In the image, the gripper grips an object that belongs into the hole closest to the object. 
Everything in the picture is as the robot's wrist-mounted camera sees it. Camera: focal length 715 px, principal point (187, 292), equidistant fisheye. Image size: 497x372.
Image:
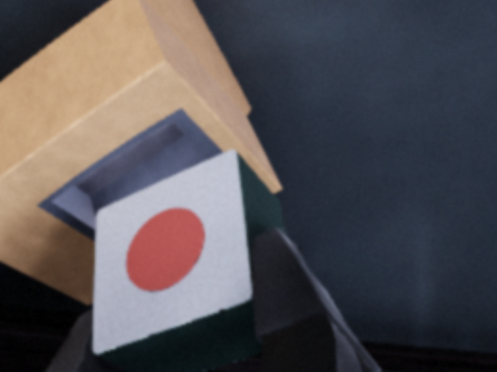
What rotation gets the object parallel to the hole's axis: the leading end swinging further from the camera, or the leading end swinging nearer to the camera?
nearer
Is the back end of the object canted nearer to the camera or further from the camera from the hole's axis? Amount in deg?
nearer, 4 degrees
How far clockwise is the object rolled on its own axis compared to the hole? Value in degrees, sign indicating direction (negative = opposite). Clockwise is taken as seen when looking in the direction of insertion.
-2
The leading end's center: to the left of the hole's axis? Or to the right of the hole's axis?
right
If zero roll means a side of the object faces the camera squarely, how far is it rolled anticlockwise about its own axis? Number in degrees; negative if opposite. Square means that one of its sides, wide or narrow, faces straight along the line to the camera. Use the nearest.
+30
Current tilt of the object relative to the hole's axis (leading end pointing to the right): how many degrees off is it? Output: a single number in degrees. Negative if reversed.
+14
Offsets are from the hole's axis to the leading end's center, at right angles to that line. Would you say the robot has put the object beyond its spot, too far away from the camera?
No
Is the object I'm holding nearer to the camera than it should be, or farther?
It's nearer than it should be.
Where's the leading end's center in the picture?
(187, 203)
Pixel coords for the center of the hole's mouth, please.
(133, 180)
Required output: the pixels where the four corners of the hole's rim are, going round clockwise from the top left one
(49, 200), (172, 118), (215, 161), (101, 233)
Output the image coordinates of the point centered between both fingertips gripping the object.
(194, 281)
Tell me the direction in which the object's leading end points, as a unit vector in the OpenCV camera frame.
[-0.05, -0.85, 0.52]
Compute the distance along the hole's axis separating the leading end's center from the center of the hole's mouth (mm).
19.0 mm
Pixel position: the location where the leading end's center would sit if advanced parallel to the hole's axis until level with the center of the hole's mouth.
(164, 143)
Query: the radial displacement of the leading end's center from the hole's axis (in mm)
13.6 mm
